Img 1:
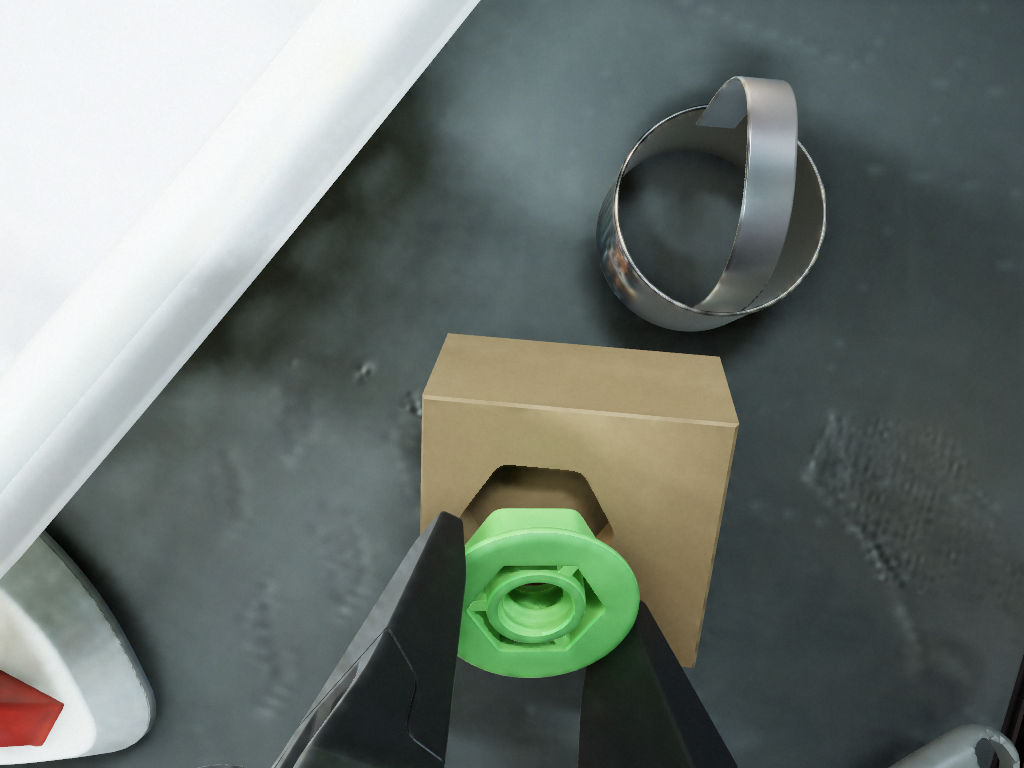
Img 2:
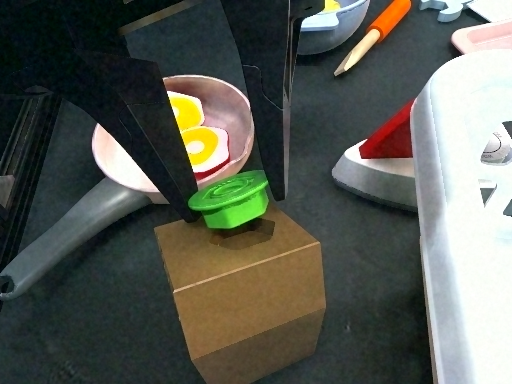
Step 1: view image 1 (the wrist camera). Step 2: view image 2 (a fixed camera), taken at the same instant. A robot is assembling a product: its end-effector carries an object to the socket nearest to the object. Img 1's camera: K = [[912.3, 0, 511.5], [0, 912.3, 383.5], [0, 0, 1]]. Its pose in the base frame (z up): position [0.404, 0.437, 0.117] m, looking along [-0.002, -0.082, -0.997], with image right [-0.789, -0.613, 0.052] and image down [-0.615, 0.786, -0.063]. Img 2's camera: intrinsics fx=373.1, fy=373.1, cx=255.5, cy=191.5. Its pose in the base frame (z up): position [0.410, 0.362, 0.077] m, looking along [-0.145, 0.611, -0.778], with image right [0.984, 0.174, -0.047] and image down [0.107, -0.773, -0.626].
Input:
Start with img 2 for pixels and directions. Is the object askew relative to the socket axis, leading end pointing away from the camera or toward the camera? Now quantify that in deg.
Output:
toward, 6°
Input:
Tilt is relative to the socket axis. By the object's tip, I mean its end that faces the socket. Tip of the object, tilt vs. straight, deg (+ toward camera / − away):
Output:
6°
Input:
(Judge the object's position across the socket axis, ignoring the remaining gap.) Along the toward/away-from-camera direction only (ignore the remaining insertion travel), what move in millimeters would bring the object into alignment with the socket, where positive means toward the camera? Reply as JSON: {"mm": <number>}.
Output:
{"mm": 2}
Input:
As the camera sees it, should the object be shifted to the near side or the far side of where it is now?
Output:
the near side
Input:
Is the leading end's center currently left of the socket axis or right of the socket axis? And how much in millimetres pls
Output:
0 mm
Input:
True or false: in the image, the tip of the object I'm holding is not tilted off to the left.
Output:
True
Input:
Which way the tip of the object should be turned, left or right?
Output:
It should be turned to the left.
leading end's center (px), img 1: (531, 559)
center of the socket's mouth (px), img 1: (536, 528)
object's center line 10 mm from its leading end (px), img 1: (535, 601)
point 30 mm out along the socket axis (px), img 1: (523, 638)
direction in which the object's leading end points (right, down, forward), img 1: [-0.05, -0.55, 0.83]
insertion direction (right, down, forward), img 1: [0.09, -0.42, 0.90]
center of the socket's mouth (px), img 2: (242, 231)
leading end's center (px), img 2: (239, 214)
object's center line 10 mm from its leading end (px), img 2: (230, 191)
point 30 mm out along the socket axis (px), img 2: (230, 161)
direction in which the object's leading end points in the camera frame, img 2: [0.32, 0.91, 0.28]
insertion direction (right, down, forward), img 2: [0.14, 0.92, 0.37]
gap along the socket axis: 7 mm
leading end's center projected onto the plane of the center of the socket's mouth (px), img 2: (241, 230)
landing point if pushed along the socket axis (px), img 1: (534, 535)
